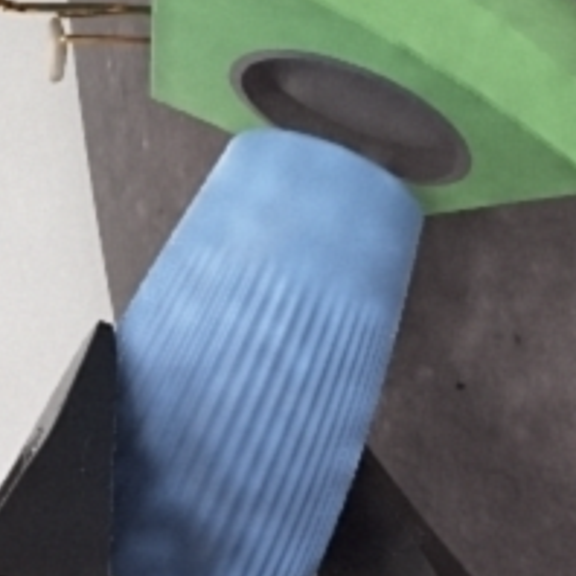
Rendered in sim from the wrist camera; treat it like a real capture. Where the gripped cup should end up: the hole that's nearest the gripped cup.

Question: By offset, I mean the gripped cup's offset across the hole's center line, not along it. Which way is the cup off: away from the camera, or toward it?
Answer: away
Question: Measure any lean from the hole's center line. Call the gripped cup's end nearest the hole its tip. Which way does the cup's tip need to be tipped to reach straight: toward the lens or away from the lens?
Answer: Toward the lens, by 4°.
